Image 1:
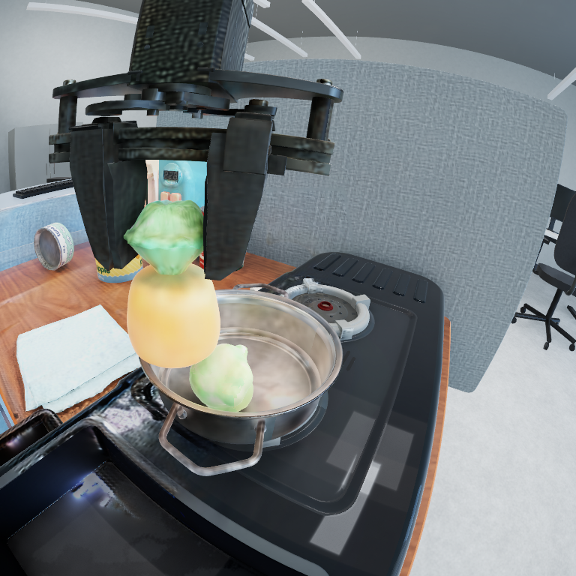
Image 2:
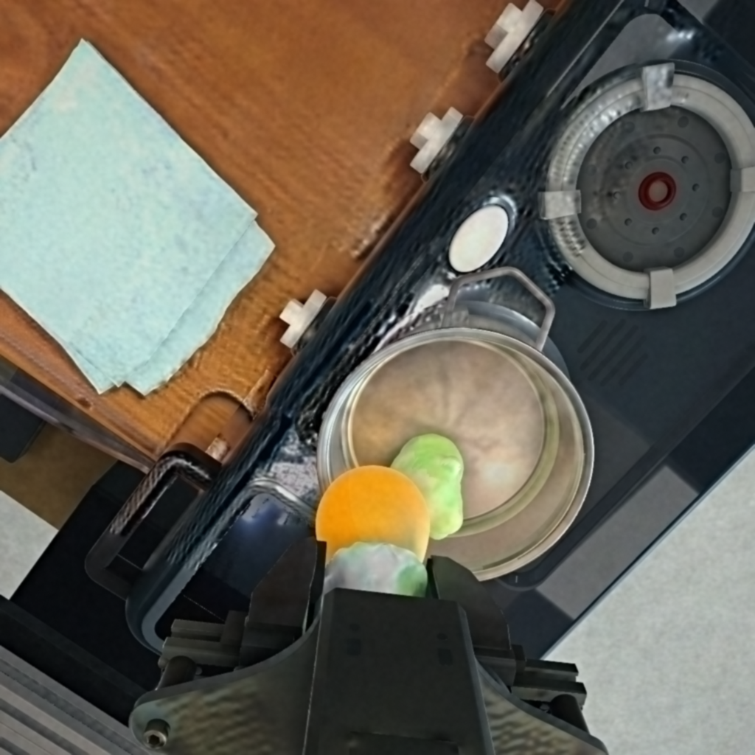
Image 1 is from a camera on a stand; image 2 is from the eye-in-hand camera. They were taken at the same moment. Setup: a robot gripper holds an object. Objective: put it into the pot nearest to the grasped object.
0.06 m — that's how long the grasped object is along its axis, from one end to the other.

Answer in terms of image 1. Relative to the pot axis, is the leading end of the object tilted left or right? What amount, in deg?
1.1° left
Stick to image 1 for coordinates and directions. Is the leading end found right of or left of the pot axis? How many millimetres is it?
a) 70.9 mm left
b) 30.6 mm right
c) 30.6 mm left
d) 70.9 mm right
c
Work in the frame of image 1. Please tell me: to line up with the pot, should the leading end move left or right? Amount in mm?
30.6 mm right
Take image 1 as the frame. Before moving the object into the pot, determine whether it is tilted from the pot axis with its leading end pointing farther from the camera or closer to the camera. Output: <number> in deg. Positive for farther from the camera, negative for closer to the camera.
0.8
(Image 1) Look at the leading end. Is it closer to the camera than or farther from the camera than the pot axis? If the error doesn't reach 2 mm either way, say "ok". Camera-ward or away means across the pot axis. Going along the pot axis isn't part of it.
closer
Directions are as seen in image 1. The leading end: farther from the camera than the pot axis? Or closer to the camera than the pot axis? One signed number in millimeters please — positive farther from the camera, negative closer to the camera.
-13.2
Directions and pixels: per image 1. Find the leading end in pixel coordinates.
[175, 341]
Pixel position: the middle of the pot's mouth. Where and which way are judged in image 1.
[241, 336]
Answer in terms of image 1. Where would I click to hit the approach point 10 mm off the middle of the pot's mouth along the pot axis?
[242, 319]
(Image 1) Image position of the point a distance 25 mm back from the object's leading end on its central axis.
[171, 289]
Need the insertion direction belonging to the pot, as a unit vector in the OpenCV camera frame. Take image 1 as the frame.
[-0.12, 0.89, 0.44]
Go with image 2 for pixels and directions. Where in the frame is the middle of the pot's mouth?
[455, 463]
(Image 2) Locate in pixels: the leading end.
[372, 511]
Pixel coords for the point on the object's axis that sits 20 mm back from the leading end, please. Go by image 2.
[372, 540]
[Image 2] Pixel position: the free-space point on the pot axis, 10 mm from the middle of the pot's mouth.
[458, 475]
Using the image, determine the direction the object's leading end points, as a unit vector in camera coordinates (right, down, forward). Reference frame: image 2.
[-0.01, -0.29, 0.96]
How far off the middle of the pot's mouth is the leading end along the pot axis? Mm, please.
7.6 mm
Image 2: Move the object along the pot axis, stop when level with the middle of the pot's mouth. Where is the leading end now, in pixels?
[373, 501]
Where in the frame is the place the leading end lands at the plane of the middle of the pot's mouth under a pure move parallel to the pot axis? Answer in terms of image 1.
[176, 355]
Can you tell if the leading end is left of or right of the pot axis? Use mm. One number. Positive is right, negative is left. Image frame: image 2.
-30.9
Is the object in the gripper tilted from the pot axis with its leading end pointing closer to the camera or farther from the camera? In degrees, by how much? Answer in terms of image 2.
0.8° closer
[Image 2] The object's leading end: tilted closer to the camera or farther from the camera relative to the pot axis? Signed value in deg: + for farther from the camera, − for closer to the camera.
-0.8
